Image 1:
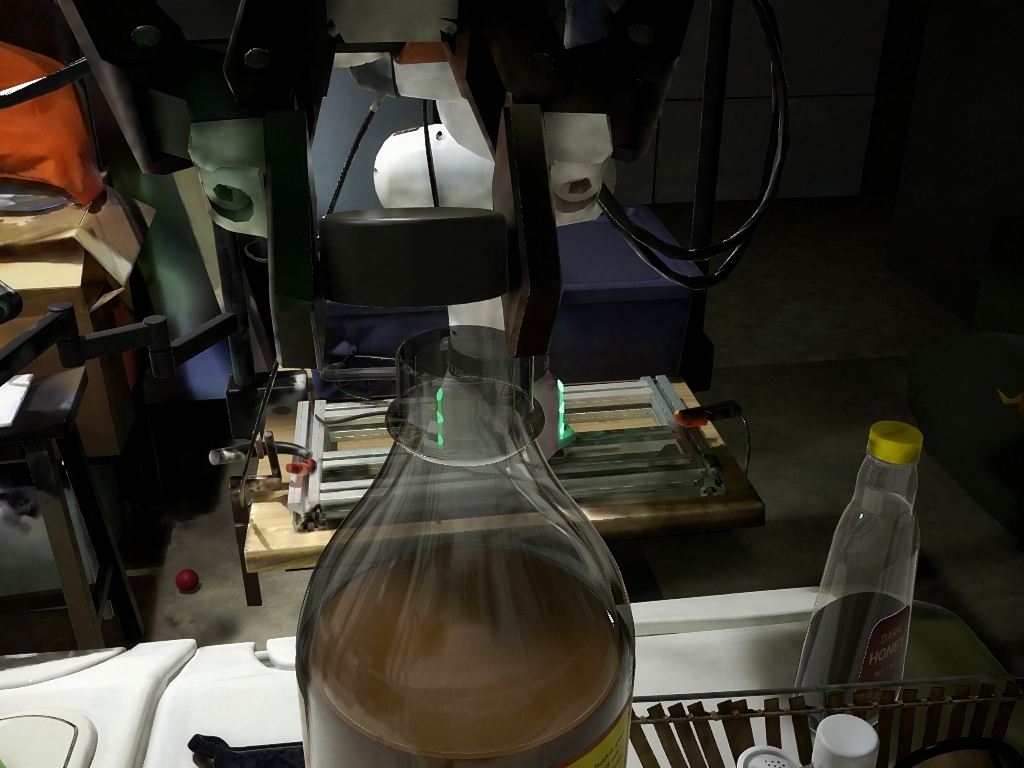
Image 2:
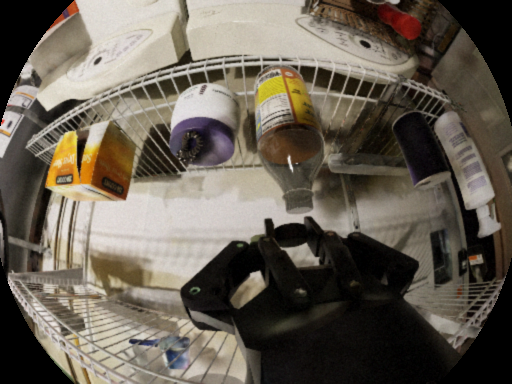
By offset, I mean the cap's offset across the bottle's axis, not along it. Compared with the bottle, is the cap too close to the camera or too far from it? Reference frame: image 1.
Too close
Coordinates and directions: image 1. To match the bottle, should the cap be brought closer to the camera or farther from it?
Farther
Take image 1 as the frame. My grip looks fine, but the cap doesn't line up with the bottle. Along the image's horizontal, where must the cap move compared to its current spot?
To the right of it.
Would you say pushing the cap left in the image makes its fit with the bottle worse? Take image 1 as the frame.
Yes
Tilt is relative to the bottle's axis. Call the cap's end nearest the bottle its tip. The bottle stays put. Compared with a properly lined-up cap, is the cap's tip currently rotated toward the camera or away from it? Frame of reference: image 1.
The tip is rotated 12° toward the camera.
